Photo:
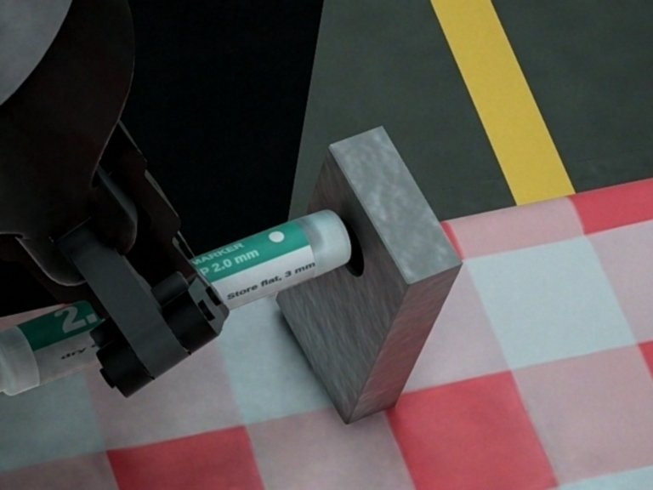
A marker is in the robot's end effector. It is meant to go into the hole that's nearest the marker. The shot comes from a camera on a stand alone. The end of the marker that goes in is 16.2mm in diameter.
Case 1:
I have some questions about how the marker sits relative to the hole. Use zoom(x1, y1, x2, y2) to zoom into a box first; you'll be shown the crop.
zoom(160, 130, 370, 340)
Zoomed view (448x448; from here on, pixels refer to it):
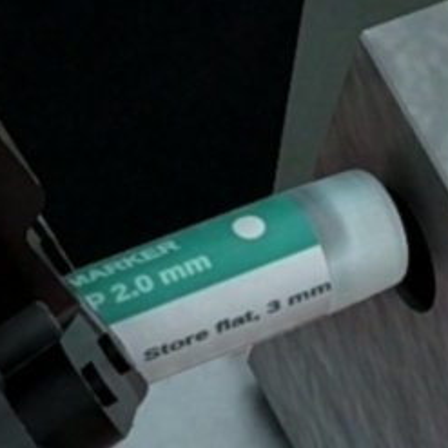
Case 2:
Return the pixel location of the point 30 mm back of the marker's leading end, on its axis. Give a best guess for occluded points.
(171, 305)
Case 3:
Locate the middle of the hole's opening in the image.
(401, 249)
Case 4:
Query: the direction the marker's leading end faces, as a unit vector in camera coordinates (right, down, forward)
[0.87, -0.34, 0.36]
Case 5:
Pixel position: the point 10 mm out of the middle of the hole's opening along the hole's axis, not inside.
(332, 275)
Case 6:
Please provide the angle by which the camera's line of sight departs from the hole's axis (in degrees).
68°
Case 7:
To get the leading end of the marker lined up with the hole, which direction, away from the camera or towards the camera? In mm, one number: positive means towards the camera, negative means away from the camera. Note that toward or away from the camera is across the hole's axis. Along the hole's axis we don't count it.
-3.2
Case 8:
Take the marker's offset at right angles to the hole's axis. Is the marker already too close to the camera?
Yes
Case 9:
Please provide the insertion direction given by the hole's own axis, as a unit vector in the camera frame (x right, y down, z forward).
[0.87, -0.33, 0.37]
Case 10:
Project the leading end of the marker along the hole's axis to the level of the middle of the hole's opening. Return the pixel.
(399, 217)
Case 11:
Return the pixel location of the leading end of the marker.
(382, 223)
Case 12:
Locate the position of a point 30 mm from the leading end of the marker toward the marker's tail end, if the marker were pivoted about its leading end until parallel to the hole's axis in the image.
(171, 304)
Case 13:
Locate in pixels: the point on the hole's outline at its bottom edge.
(425, 312)
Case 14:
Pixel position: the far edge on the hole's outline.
(377, 257)
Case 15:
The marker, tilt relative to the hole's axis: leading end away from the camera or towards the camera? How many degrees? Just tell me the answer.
0°
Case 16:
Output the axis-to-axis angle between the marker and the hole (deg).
0°
